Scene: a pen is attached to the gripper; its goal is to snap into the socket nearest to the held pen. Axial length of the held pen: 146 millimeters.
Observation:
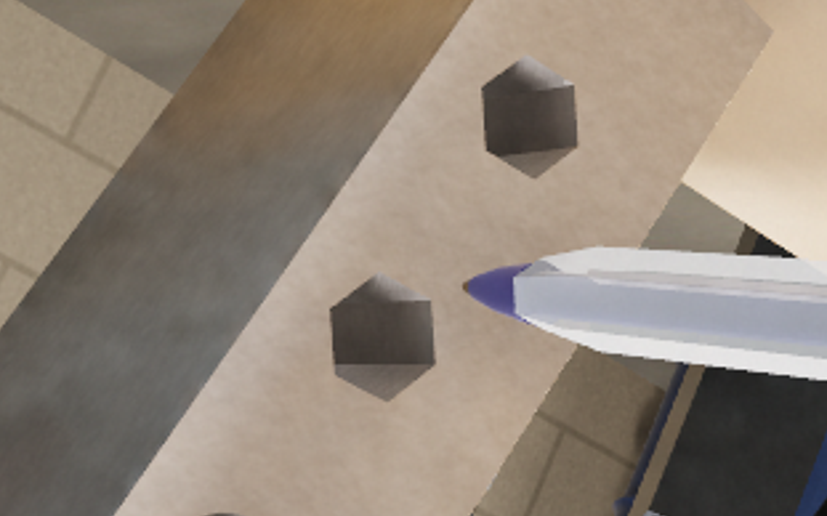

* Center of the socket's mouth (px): x=383, y=337
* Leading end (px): x=466, y=286
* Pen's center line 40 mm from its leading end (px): x=727, y=311
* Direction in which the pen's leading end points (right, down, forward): [-0.59, -0.06, 0.81]
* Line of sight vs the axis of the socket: 28°
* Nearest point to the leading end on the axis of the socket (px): x=443, y=336
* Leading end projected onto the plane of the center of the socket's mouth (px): x=405, y=289
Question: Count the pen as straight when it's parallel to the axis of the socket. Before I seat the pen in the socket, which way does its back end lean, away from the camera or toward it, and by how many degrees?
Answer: Toward the camera, by 3 degrees.
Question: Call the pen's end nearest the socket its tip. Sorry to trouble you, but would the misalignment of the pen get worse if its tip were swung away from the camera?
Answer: Yes
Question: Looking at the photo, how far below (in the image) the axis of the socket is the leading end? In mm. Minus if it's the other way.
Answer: -4.2
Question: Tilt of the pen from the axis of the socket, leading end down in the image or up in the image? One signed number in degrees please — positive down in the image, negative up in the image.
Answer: -4
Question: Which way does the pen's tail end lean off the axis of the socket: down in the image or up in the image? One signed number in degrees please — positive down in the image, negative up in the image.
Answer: 4
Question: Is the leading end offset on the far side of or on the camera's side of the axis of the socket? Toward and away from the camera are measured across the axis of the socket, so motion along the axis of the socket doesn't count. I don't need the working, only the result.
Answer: Far side
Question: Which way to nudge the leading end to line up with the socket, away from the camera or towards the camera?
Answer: Towards
